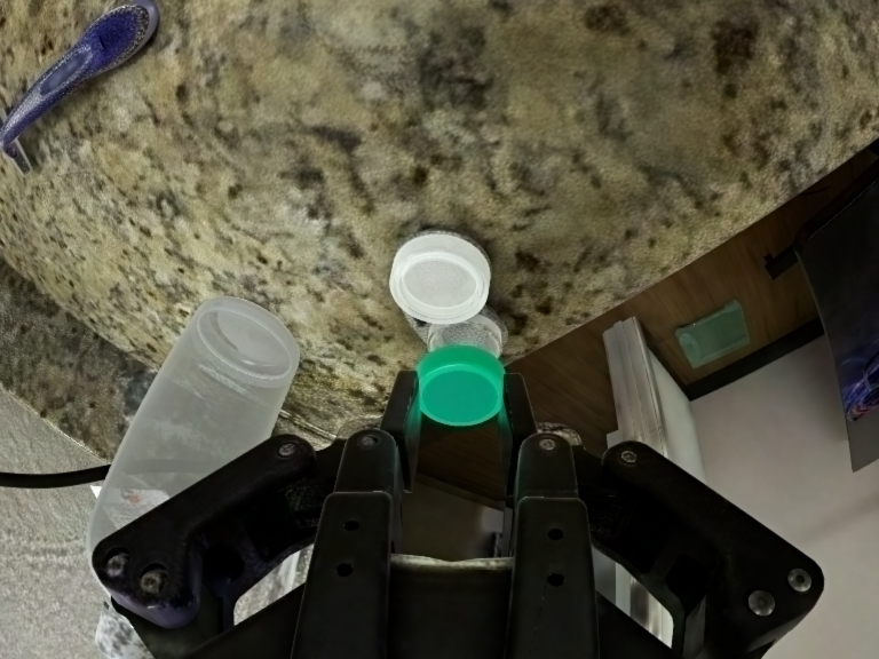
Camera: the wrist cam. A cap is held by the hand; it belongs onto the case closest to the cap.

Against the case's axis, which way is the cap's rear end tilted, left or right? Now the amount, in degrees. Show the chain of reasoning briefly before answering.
Leading end at (460, 380)
10 mm back along its center line: (459, 401)
If it were straight, that would be at (457, 405)
The difference has a component of 1.7 px right
At about 3.1 px/mm, that's 1.7 / 3.1 = 0.5 mm
Its rear end leans asin(0.5 / 10) = 3° that way, so its leading end points left
So: Right, 3°
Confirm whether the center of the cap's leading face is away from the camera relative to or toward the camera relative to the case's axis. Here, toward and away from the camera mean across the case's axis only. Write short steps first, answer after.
Leading end at (460, 380), case at (464, 348)
Gap along the axis ≈ 15.1 mm
Pushed straight on, it lands at (463, 345)
Its miss has a component of 2.9 px toward the camera
Scale that way ≈ 1.71 px/mm
Offset = 2.9 / 1.71 = 1.7 mm
So: Toward
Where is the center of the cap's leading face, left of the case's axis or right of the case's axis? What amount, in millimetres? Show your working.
Leading end at (460, 380), case at (464, 348)
Gap along the axis ≈ 15.1 mm
Pushed straight on, it lands at (463, 345)
Its miss has a component of 0.6 px left
Scale that way ≈ 2.73 px/mm
Offset = 0.6 / 2.73 = 0.2 mm
So: Left, 0.2 mm
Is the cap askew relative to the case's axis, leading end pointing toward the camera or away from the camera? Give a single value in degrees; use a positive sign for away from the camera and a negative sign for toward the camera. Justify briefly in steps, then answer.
If it were straight, the cap would be seen about 56° from end-on
It's seen about 44° from end-on
Its rear end leans 56 - 44 = 12° toward the camera, so its leading end points away from the camera
So: +12
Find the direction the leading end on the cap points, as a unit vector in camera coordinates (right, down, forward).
[0.06, -0.59, 0.80]
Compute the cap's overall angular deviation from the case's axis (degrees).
13°
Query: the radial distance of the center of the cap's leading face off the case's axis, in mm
1.7 mm
